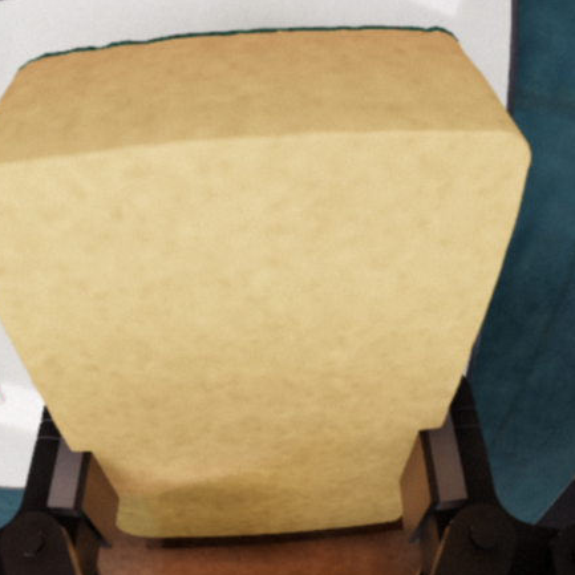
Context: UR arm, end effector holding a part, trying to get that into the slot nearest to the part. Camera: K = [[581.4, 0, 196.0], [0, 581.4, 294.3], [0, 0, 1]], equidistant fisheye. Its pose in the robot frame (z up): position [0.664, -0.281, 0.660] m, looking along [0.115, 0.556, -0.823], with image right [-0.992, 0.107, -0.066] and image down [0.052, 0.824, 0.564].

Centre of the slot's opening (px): (285, 493)
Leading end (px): (262, 482)
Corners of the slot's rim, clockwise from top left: (153, 458), (404, 438), (430, 525), (145, 549)
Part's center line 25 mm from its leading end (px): (260, 437)
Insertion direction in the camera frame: [0.11, 0.82, 0.56]
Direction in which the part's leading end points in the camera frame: [0.12, 0.68, 0.73]
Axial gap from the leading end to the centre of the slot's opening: 5.2 mm
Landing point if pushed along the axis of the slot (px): (263, 494)
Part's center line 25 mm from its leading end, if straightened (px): (259, 417)

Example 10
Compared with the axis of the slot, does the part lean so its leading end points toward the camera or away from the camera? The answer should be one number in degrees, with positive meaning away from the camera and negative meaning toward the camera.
13

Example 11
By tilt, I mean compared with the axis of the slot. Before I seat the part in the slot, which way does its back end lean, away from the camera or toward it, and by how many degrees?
Toward the camera, by 13 degrees.

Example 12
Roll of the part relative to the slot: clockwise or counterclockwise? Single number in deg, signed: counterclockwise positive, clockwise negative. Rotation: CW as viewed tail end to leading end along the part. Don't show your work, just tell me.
-1

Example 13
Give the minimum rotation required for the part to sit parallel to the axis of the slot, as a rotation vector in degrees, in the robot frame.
[13, 0, 0]

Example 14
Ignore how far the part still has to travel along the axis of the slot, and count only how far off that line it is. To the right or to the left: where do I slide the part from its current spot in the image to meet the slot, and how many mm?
To the right, 5.8 mm

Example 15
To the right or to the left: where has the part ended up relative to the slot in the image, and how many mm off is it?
To the left, 5.8 mm

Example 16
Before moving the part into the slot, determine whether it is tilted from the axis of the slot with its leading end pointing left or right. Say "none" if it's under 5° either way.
none

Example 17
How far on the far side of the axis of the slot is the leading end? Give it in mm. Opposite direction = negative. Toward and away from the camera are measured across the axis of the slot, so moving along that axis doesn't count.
0.0

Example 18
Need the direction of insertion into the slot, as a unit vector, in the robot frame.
[0.00, 1.00, 0.00]
